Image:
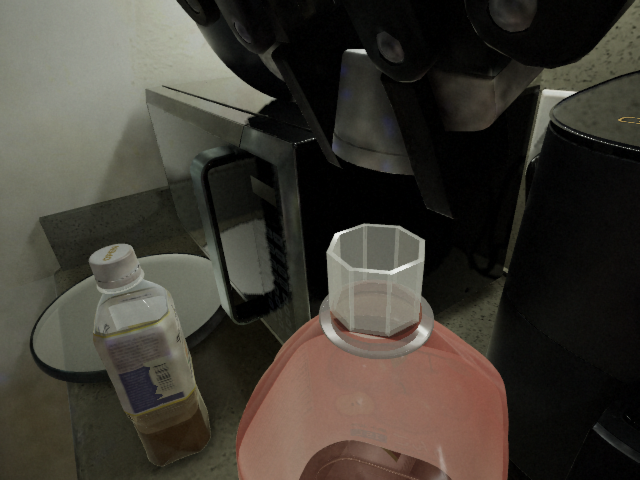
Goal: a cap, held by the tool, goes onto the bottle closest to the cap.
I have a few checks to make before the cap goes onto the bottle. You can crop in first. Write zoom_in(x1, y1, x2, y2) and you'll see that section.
zoom_in(280, 110, 500, 330)
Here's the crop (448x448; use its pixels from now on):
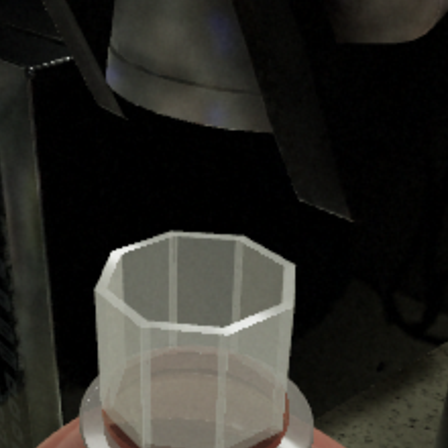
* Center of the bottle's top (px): x=196, y=277
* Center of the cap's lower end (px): x=230, y=91
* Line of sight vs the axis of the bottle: 60 deg
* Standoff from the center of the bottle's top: 21.2 mm
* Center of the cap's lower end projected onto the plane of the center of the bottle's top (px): x=224, y=242
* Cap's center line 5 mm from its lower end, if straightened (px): x=231, y=51

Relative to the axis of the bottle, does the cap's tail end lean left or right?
Right

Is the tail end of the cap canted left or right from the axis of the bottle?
Right

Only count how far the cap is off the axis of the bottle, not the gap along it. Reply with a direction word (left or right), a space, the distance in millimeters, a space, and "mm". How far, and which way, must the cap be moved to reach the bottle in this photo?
left 3.6 mm

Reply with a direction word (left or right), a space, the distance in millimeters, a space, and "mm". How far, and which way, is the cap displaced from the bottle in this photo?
right 3.6 mm

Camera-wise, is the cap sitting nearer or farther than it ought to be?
farther

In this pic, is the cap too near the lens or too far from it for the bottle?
Too far

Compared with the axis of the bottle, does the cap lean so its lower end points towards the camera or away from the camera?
Towards

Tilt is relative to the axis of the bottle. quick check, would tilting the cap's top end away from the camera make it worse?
yes
